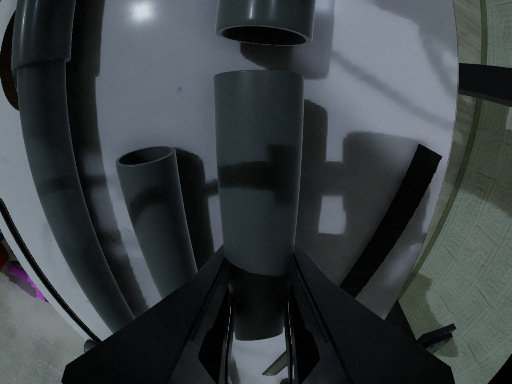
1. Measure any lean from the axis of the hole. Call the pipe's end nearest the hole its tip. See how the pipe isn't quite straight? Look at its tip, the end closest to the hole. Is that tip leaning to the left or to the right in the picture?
Left

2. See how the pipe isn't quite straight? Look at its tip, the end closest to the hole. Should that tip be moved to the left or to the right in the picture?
Right

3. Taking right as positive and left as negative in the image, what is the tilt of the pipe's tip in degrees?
-5°

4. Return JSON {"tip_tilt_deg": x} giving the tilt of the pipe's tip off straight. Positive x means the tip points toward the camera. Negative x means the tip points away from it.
{"tip_tilt_deg": -4}

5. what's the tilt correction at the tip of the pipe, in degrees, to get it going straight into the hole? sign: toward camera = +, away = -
+4°

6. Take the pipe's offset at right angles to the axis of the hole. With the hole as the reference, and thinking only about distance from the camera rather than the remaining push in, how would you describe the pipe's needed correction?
Further from the camera
